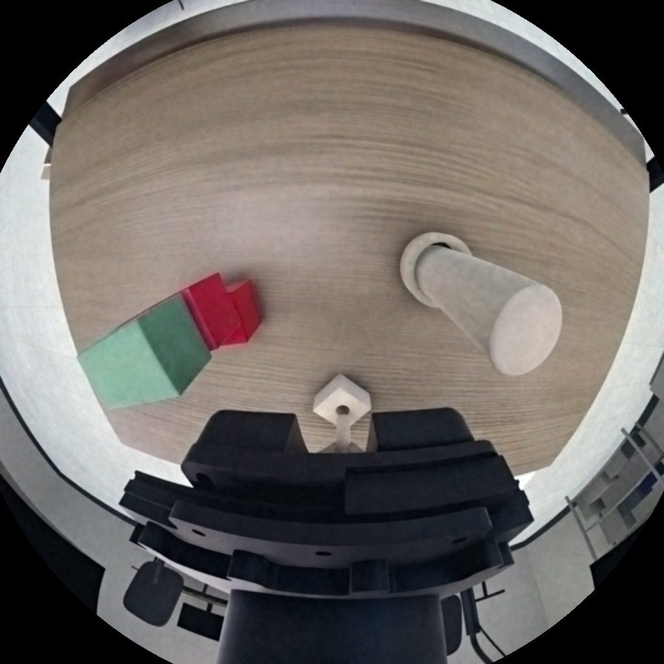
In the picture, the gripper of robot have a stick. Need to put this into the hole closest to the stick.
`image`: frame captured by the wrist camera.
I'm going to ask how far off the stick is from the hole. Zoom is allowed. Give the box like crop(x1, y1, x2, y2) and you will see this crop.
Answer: crop(300, 370, 400, 470)
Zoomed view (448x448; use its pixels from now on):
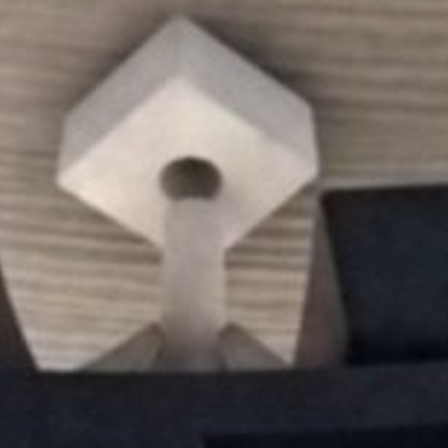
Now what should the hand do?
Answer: Move the stick 4.0 mm nearer to the camera. Then slide it straight in.
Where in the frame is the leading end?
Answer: x=193, y=217
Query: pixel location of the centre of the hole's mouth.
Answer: x=190, y=182
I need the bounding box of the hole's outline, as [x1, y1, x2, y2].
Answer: [159, 159, 222, 204]
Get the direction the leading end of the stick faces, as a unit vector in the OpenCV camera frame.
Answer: [0.04, -0.44, 0.90]
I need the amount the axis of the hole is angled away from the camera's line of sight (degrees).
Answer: 43 deg
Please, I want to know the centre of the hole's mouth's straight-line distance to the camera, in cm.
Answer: 17.6 cm
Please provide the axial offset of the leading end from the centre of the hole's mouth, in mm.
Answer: 3.5 mm
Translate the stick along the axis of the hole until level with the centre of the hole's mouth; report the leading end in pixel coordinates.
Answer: x=193, y=201
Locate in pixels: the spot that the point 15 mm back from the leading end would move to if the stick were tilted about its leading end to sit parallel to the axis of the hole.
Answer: x=192, y=288
